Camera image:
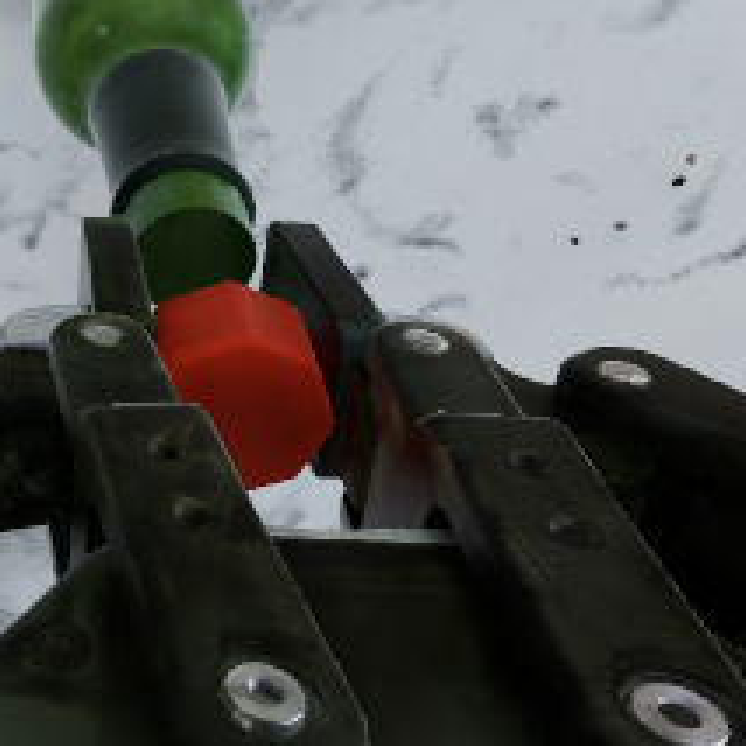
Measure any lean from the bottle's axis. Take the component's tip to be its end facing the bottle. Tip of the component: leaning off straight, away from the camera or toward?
Away

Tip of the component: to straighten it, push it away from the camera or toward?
Toward

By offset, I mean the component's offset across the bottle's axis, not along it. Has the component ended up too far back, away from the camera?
No

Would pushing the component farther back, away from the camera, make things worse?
No
